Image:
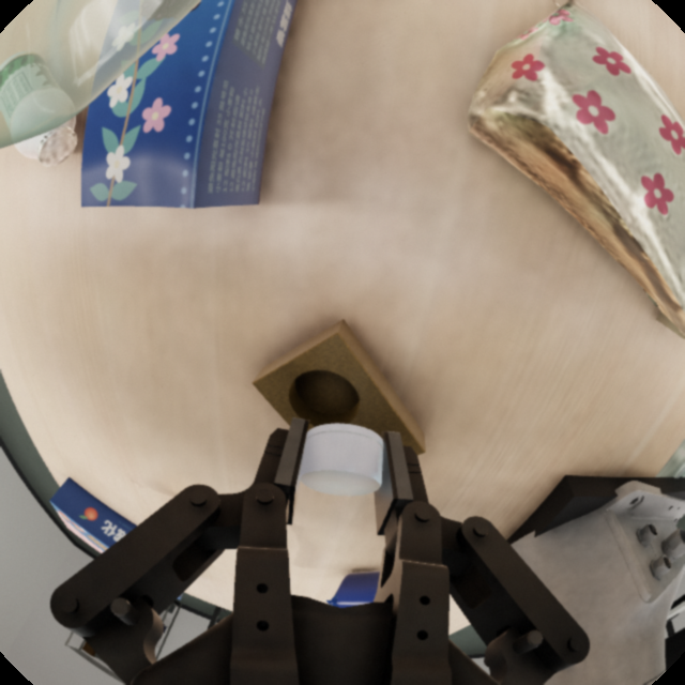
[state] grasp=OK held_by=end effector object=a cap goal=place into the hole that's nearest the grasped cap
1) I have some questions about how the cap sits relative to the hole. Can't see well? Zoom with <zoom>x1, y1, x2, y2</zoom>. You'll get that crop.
<zoom>240, 310, 450, 520</zoom>
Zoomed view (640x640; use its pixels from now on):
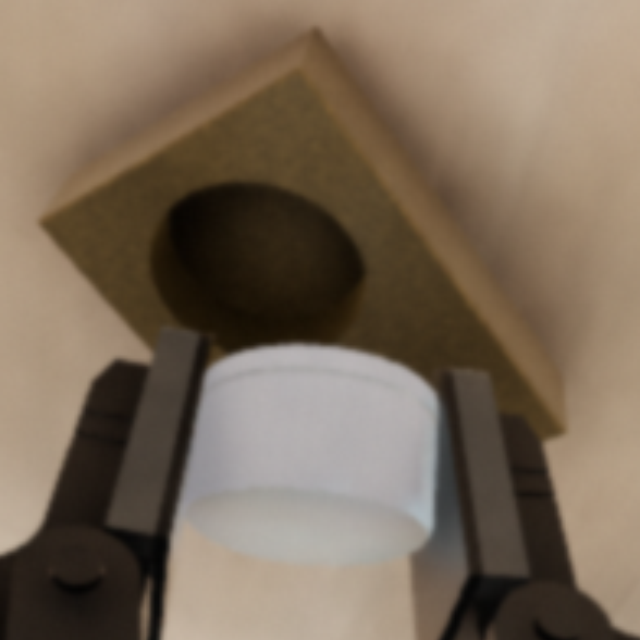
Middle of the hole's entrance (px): (255, 276)
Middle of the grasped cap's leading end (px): (318, 402)
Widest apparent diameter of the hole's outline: 220 px
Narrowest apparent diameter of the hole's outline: 171 px
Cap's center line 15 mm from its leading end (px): (307, 510)
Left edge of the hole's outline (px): (150, 247)
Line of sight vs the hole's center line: 38 degrees
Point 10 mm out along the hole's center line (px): (241, 318)
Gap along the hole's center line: 23.2 mm
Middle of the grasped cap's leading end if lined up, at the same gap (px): (220, 381)
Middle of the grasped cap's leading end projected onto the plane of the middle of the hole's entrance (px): (341, 293)
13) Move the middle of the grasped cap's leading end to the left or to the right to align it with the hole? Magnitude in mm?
Left, 12.8 mm
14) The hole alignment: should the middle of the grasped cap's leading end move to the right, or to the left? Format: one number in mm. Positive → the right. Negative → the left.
-12.8
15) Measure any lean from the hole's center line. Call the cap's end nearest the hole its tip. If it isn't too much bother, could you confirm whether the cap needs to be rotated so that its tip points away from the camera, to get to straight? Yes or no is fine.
Yes
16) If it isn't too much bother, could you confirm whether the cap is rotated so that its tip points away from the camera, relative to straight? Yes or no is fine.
No
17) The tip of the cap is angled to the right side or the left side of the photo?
It is angled to the left side.
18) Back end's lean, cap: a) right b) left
a
